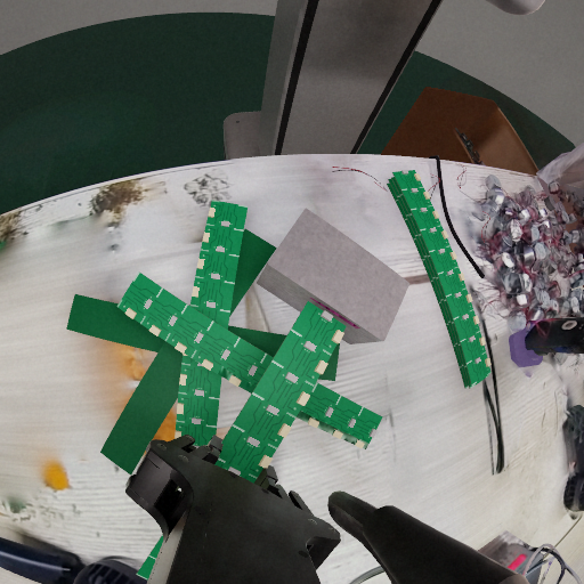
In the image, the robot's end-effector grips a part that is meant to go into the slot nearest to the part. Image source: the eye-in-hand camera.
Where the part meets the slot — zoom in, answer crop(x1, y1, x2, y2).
crop(210, 270, 420, 480)
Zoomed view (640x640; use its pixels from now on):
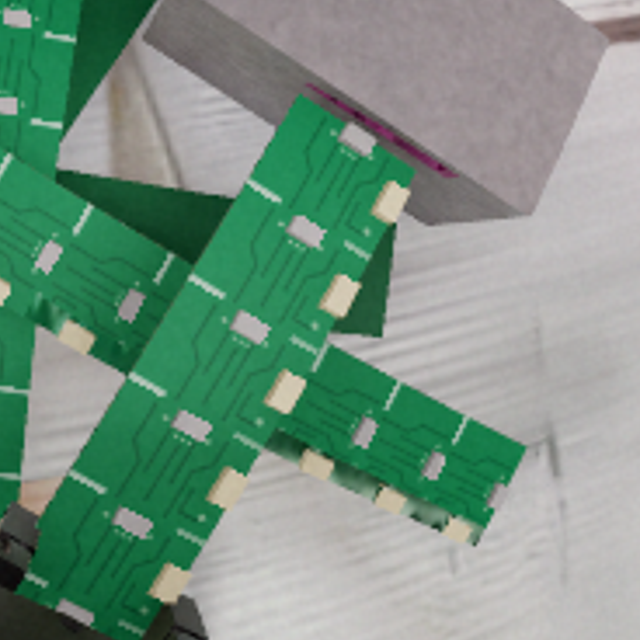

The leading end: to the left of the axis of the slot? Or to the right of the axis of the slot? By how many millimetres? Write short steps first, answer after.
Leading end at (360, 131), slot at (382, 130)
Gap along the axis ≈ 2.8 mm
Pushed straight in, it lands at (366, 120)
Its miss has a component of 19.2 px left
Scale that way ≈ 4.7 px/mm
Offset = 19.2 / 4.7 = 4.1 mm
Answer: left, 4.1 mm

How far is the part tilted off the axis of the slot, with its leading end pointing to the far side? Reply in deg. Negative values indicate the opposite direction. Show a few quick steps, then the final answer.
If it were straight, the part would be seen about 73° from end-on
It's seen about 70° from end-on
Its rear end leans 73 - 70 = 3° to the near side, so its leading end points to the far side
Answer: +3

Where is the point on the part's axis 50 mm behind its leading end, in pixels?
(242, 339)
